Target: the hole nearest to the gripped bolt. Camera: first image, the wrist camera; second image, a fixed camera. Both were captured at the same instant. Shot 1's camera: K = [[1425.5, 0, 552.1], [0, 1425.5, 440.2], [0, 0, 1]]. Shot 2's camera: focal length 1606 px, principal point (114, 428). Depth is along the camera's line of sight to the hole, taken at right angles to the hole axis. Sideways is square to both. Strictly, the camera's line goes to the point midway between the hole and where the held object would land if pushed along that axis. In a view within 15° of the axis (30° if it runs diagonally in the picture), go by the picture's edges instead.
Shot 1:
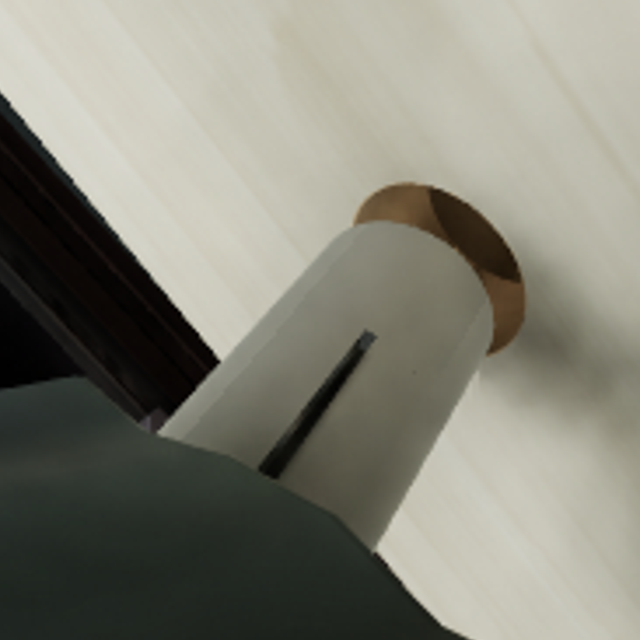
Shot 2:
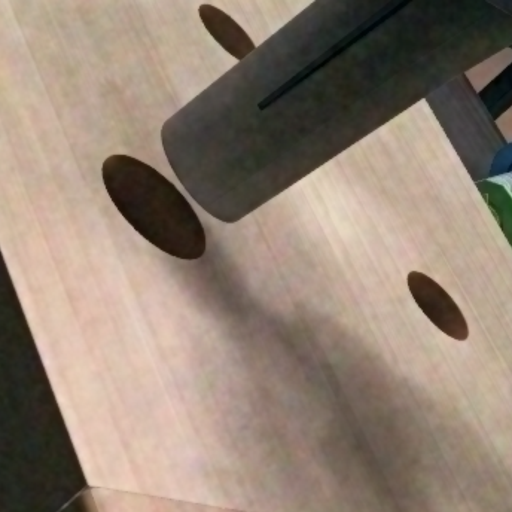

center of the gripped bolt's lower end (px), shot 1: (406, 302)
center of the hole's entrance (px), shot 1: (436, 274)
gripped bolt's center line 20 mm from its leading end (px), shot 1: (287, 467)
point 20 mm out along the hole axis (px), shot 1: (292, 417)
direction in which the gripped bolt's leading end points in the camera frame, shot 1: [0.32, -0.61, 0.72]
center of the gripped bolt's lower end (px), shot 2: (200, 172)
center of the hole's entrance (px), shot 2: (155, 206)
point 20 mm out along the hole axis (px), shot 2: (270, 91)
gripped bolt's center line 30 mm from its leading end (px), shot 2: (410, 18)
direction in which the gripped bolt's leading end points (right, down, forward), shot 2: [-0.73, 0.48, 0.49]
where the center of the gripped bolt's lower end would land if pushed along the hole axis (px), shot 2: (165, 207)
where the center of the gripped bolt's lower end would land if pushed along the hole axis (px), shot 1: (448, 260)

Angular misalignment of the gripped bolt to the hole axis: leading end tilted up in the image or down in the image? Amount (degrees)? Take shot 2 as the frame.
up, 8 degrees

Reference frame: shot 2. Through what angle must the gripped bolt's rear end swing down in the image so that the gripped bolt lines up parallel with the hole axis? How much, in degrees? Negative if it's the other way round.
-8

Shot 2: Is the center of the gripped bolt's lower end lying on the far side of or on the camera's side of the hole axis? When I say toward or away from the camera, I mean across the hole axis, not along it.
far side

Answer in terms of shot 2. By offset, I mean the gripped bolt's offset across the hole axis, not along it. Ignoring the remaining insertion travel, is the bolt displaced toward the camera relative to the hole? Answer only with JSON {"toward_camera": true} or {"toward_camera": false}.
{"toward_camera": false}

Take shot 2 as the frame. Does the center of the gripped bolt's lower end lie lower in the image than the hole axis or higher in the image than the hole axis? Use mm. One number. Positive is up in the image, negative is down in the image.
-0.9

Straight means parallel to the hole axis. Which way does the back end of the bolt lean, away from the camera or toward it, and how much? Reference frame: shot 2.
Away from the camera, 2 degrees.

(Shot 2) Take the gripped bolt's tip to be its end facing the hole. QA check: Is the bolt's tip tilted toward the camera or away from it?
The tip is tilted 2° toward the camera.
